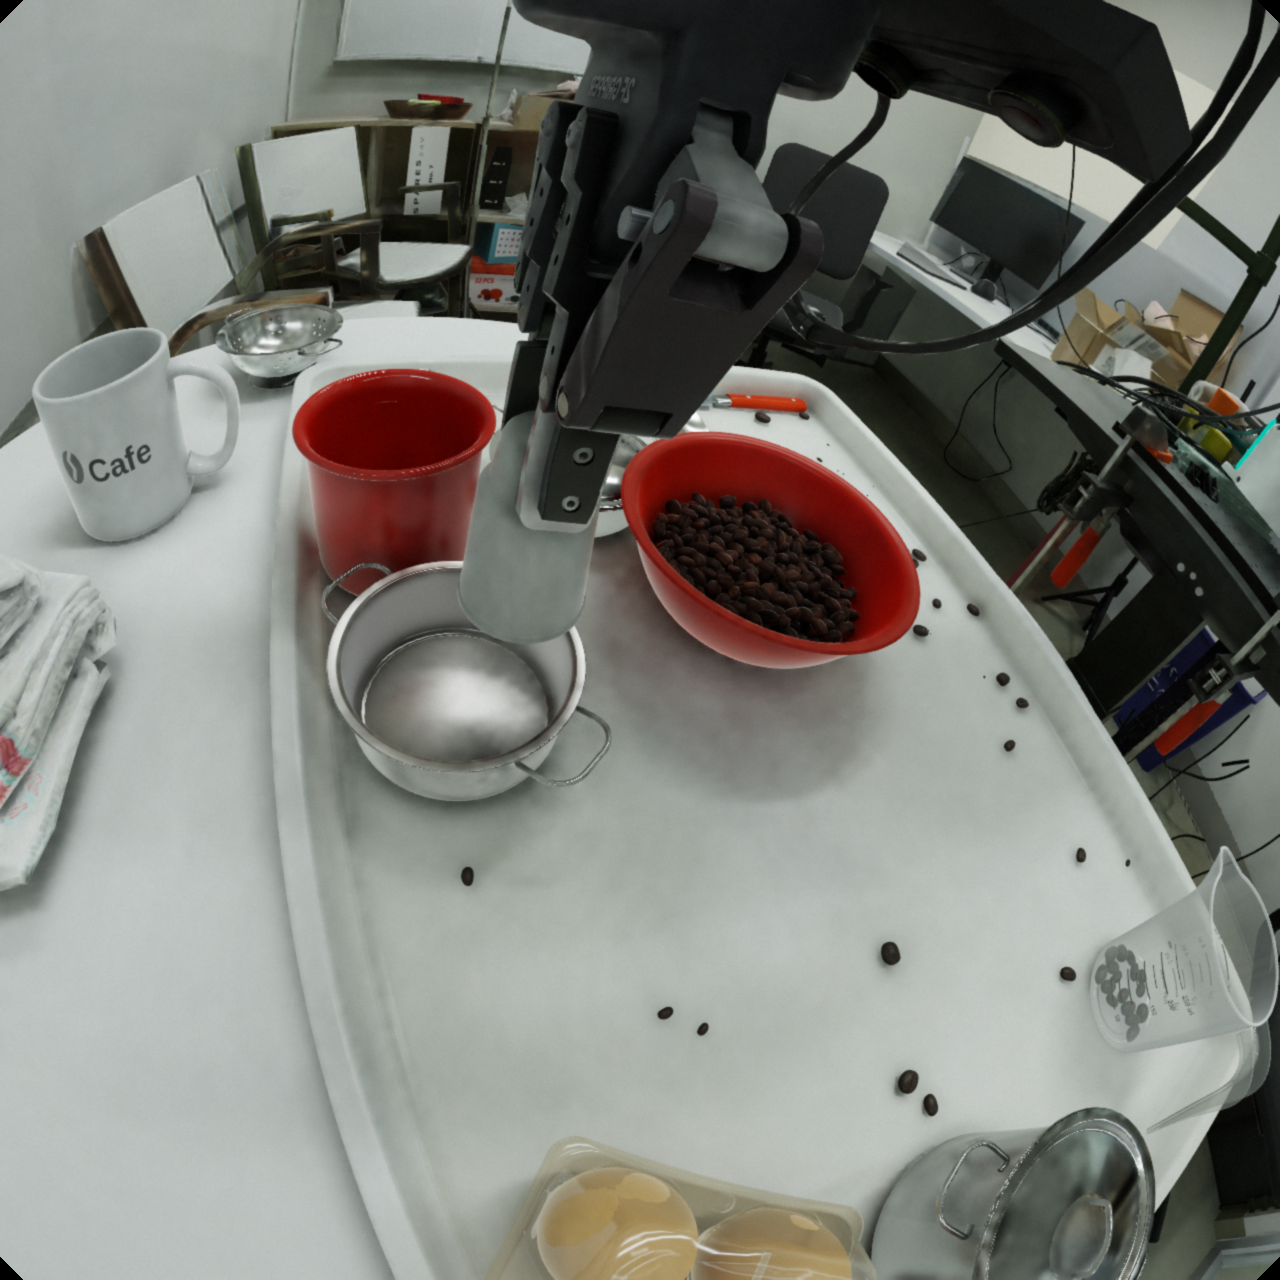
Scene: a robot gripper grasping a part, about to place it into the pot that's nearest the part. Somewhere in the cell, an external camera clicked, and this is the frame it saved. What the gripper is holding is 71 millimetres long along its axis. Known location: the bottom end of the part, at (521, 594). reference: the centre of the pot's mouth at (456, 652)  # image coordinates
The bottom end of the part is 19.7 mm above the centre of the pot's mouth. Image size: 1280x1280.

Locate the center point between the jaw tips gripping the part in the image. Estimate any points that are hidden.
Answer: (541, 478)
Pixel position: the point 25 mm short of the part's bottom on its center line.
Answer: (529, 544)
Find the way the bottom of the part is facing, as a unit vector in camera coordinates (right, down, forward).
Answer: [-0.25, 0.62, 0.74]
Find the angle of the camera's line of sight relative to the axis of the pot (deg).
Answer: 37.3 deg
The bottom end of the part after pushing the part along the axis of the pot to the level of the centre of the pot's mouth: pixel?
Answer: (516, 628)
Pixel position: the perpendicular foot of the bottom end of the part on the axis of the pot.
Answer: (456, 618)
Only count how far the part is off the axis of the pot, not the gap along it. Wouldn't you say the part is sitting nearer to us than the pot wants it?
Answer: No
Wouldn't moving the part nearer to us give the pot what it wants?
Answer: Yes
